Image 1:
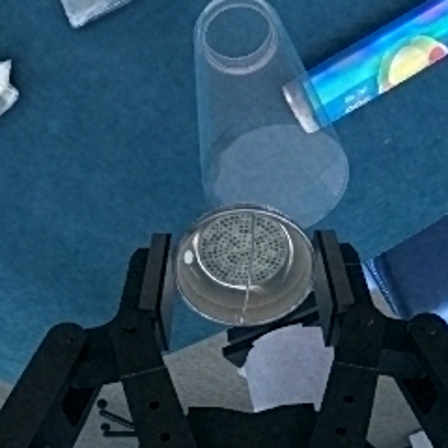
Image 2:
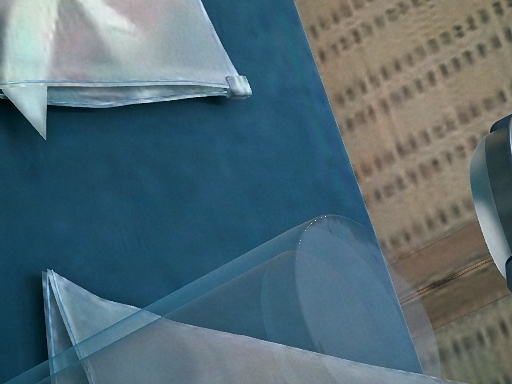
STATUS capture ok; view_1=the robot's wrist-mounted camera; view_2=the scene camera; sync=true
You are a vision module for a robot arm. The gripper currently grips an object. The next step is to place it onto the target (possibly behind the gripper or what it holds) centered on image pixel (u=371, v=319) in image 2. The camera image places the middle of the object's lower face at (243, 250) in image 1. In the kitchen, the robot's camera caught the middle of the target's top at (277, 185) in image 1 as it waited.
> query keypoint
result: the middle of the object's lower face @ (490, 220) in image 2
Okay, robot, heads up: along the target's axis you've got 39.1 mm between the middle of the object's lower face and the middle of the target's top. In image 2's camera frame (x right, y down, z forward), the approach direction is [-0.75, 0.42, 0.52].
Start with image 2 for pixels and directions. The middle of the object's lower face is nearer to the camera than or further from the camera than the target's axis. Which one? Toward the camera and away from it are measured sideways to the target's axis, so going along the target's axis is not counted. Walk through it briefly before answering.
Image 2: leading end at (490, 220), target at (371, 319)
Image 1: leading end at (243, 250), target at (277, 185)
Let g be the gap along the axis, d the offset away from image 2's camera, and s the offset downward in image 2
s ≈ -10.3 mm
In image 2 it looks 42.5 mm out along the axis: 0.87 g + 0.5 d + 0.01 s = 42.5
In image 1 it looks 20.4 mm out along the axis: 0.67 g - 0.6 d - 0.45 s = 20.4
Solving: g = 39.0 mm, d = 17.3 mm
So: further
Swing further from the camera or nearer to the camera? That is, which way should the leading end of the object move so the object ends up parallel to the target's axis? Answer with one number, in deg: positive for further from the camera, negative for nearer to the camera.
14
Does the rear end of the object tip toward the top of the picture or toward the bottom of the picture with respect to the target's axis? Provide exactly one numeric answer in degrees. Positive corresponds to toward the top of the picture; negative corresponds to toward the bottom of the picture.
-10
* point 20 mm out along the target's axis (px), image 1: (285, 216)
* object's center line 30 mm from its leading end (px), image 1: (246, 298)
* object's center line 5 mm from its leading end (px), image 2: (507, 215)
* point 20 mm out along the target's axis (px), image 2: (427, 292)
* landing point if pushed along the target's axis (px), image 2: (381, 274)
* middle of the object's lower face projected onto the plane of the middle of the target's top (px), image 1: (233, 183)
